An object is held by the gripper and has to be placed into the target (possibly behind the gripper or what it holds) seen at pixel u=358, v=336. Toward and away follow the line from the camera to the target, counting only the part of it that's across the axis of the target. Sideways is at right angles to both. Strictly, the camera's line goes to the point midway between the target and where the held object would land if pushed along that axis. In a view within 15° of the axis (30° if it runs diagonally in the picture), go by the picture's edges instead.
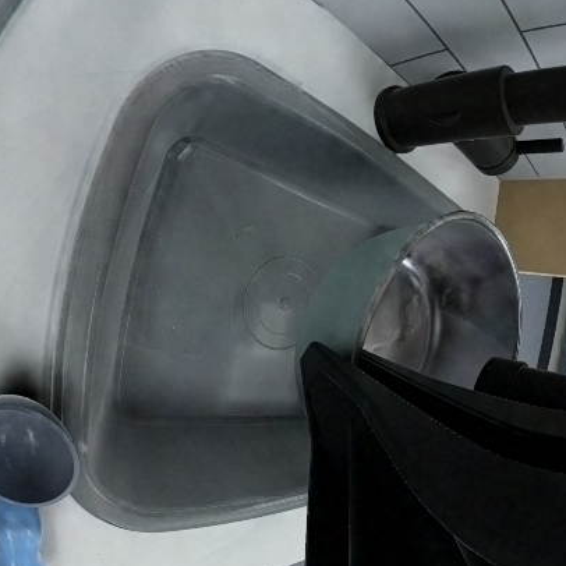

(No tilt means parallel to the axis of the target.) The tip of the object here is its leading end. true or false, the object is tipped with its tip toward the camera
false

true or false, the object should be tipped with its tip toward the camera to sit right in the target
true

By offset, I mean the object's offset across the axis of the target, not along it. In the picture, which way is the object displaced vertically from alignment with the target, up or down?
Down

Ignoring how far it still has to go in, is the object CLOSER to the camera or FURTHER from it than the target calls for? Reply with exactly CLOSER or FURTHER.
FURTHER
